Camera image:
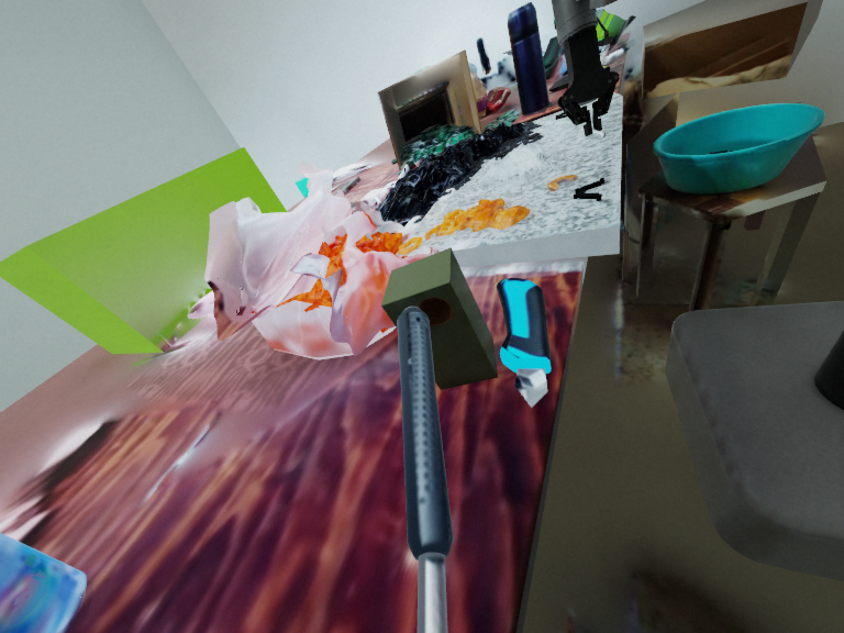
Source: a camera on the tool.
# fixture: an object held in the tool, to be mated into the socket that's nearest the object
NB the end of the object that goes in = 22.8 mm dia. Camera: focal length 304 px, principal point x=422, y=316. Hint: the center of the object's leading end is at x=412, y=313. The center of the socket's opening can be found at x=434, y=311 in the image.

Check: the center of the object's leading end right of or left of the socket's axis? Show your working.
Leading end at x=412, y=313, socket at x=434, y=311
Gap along the axis ≈ 3.4 mm
Pushed straight in, it lands at x=413, y=310
Its miss has a component of 21.2 px left
Scale that way ≈ 1.34 px/mm
Offset = 21.2 / 1.34 = 15.8 mm
=> left
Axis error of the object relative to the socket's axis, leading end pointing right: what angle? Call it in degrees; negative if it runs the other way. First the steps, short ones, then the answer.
Leading end at x=412, y=313
50 mm back along its center line: x=414, y=363
If it were straight, that would be at x=403, y=366
The difference has a component of 10.3 px right
At about 1.64 px/mm, that's 10.3 / 1.64 = 6.3 mm
Its tail end leans asin(6.3 / 50) = 7° that way, so its leading end points left
=> -7
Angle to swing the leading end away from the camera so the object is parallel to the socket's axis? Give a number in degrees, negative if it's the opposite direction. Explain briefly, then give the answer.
If it were straight, the object would be seen about 41° from end-on
It's seen about 37° from end-on
Its tail end leans 41 - 37 = 4° toward the camera, so its leading end points away from the camera
=> -4
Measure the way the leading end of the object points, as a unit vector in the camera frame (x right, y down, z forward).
[-0.05, -0.61, 0.79]
